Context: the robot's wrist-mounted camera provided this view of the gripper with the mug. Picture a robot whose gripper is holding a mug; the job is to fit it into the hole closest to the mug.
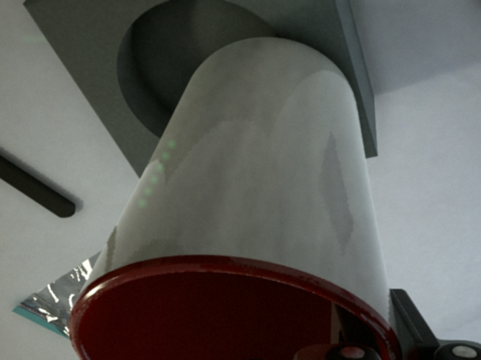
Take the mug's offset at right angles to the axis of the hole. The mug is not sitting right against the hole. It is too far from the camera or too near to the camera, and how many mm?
Too far from the camera, by 4.0 mm.

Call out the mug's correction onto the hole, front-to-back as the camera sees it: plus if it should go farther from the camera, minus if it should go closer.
-4.0 mm

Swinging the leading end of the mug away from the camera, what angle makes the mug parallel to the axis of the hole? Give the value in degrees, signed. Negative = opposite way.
1.4

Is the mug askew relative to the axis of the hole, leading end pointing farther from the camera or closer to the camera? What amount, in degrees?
Closer, 1.4 degrees

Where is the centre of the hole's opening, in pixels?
[207, 85]

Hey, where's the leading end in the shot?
[270, 111]

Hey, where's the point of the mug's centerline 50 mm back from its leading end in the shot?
[256, 203]

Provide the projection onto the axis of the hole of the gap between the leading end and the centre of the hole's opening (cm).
0.14 cm

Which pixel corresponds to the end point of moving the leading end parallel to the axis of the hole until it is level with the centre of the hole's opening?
[270, 109]

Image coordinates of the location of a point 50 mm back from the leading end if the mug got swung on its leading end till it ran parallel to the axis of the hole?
[256, 201]
